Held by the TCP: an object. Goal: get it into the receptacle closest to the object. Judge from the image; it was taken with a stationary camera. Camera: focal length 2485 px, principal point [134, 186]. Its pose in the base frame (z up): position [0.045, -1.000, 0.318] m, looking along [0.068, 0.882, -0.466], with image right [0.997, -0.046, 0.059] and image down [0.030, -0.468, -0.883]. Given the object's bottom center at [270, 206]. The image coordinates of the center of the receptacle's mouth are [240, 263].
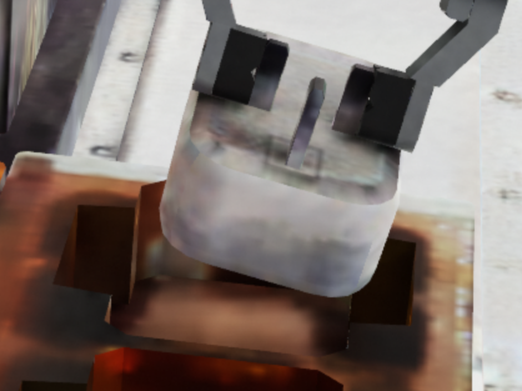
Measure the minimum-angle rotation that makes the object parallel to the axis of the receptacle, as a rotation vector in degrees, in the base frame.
[-4, -10, 0]
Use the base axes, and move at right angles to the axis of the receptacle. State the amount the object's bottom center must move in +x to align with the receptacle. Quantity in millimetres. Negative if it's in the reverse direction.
-6.6
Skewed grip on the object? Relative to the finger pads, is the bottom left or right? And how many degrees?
Left, 0.1°
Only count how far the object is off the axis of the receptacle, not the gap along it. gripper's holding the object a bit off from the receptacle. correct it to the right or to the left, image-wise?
to the left
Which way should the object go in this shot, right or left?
It should go left.
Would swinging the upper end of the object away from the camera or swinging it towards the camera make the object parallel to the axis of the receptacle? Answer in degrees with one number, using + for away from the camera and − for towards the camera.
3.0
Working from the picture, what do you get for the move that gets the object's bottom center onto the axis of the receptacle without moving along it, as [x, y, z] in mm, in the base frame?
[-6.6, 0.3, 0.0]
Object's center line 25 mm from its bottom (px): [297, 125]
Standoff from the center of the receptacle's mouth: 17.4 mm
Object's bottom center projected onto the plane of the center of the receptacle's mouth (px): [264, 264]
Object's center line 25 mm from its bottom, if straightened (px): [278, 119]
